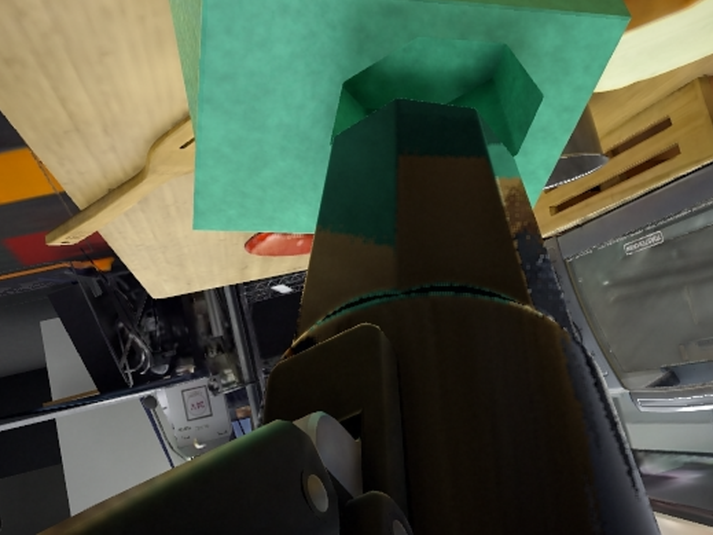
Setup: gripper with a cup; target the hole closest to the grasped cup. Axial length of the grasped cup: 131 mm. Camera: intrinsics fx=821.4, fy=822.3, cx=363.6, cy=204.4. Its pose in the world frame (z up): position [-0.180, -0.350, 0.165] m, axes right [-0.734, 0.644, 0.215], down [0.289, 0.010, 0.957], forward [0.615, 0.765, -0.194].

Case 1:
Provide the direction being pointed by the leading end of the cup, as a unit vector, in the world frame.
[0.29, 0.60, -0.75]
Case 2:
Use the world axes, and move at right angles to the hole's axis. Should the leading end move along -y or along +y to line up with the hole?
+y
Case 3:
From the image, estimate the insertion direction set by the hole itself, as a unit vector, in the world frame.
[0.25, 0.41, -0.88]
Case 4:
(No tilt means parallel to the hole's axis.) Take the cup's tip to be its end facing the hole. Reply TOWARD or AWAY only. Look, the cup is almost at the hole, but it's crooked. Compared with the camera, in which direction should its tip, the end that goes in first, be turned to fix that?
TOWARD
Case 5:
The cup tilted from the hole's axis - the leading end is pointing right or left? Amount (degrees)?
Right, 4 degrees
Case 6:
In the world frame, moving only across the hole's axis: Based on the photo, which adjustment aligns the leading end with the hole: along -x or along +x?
-x
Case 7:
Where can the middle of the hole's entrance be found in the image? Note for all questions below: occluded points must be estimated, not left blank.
(435, 120)
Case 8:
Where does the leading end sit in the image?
(417, 177)
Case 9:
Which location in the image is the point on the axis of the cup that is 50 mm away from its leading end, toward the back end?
(426, 307)
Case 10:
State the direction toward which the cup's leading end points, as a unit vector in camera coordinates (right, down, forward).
[0.01, -0.63, 0.78]
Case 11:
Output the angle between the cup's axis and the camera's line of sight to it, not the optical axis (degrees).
37 degrees
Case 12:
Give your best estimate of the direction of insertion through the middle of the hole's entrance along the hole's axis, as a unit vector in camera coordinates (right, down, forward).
[-0.11, -0.76, 0.64]
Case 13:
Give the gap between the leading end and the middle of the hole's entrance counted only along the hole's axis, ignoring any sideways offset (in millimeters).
19.6 mm
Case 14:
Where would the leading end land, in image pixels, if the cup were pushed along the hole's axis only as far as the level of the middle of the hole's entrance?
(408, 129)
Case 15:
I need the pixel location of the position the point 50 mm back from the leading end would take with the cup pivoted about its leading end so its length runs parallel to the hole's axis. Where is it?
(448, 330)
